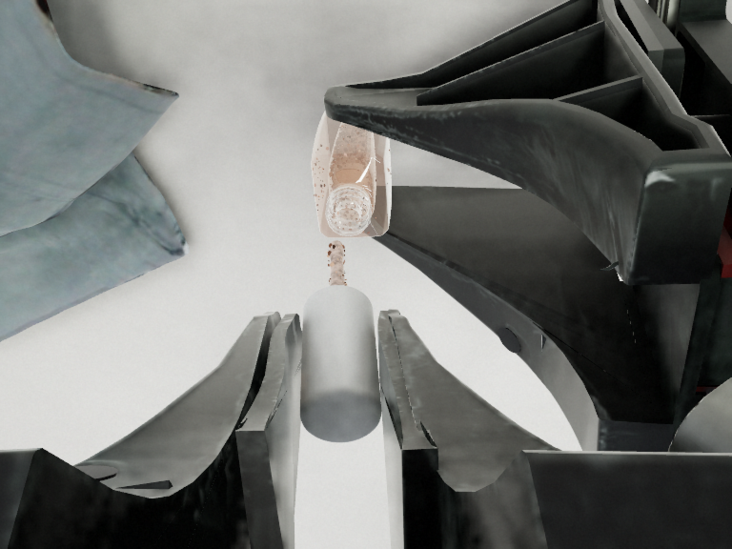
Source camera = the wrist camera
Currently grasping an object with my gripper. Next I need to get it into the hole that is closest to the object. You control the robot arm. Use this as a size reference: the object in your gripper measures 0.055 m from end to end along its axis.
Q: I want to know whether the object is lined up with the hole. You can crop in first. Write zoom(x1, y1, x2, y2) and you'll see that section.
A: zoom(250, 170, 410, 330)
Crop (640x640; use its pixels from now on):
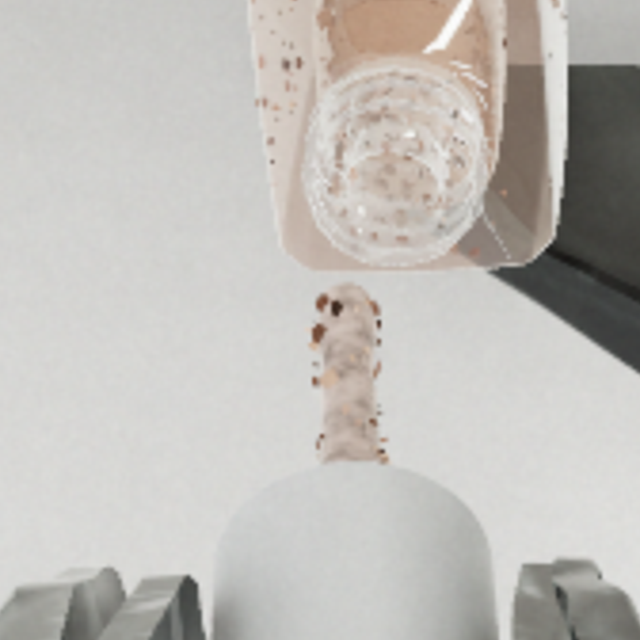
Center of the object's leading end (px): (344, 304)
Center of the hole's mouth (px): (390, 198)
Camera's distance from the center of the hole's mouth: 18.4 cm
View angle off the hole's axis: 30 degrees
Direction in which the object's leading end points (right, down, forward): [-0.05, -0.60, 0.80]
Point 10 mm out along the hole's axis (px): (376, 280)
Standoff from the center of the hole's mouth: 13.8 mm
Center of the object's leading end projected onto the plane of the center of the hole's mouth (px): (366, 190)
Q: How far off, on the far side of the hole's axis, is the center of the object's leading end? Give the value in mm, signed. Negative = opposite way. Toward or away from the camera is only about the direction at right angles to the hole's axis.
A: -0.3
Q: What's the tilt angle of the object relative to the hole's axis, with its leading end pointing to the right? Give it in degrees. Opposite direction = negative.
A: -7
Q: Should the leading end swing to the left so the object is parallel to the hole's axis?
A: No
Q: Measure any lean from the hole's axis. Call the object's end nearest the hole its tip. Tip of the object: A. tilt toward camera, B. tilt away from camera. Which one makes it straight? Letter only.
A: B
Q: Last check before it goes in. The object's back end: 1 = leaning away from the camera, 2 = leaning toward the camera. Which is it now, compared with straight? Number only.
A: 1
